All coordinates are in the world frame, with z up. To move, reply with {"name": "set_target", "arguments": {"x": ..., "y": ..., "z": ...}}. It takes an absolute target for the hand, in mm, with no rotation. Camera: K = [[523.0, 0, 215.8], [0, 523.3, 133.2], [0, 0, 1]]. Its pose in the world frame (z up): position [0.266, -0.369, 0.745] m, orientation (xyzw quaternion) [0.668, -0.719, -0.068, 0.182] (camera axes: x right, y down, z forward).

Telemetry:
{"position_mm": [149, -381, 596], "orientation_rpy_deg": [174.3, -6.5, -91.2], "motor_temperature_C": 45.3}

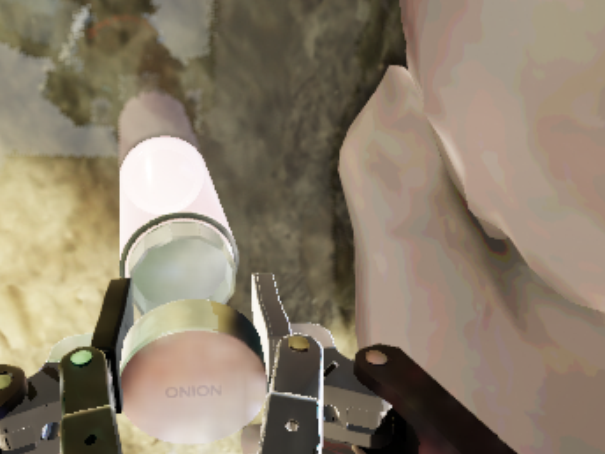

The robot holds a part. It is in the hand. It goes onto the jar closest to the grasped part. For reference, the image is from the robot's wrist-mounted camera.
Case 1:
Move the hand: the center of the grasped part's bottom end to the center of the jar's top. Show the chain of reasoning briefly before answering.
Now at [149, -381, 596]
Move by [10, -1, -24]
x: 149 + 10 = 159
y: -381 - 1 = -382
z: 596 - 24 = 572
=> {"name": "set_target", "arguments": {"x": 159, "y": -382, "z": 572}}
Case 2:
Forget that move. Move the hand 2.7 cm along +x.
{"name": "set_target", "arguments": {"x": 176, "y": -381, "z": 596}}
